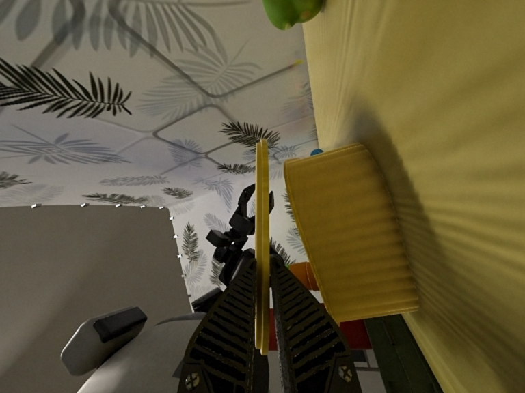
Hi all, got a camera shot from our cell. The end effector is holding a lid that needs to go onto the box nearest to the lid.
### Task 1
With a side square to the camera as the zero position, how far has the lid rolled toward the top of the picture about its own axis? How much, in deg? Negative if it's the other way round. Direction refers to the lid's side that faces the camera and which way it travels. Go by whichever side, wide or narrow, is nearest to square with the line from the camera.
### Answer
-2.4
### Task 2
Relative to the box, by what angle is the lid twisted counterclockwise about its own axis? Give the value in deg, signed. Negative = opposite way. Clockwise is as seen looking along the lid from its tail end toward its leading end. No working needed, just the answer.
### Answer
18.9
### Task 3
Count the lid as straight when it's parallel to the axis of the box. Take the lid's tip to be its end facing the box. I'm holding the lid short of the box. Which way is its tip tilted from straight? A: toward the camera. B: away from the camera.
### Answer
B
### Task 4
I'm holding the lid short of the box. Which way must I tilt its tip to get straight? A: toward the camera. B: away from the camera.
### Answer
A
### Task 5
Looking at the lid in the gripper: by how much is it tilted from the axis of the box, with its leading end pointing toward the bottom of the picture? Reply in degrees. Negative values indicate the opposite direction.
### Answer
14.0
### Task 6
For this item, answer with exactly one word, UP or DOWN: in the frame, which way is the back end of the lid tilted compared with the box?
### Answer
UP
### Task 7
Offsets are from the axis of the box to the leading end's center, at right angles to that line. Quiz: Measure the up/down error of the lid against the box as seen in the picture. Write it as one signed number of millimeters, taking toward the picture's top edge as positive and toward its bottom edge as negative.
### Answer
-4 mm
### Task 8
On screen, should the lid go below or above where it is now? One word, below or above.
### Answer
above
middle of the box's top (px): (312, 215)
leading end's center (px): (261, 230)
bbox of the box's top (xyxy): [282, 157, 337, 327]
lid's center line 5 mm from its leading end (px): (257, 230)
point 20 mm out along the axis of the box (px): (298, 218)
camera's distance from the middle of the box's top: 25.1 cm
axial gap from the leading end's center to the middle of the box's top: 65 mm
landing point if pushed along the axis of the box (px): (310, 218)
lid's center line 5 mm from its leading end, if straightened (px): (257, 231)
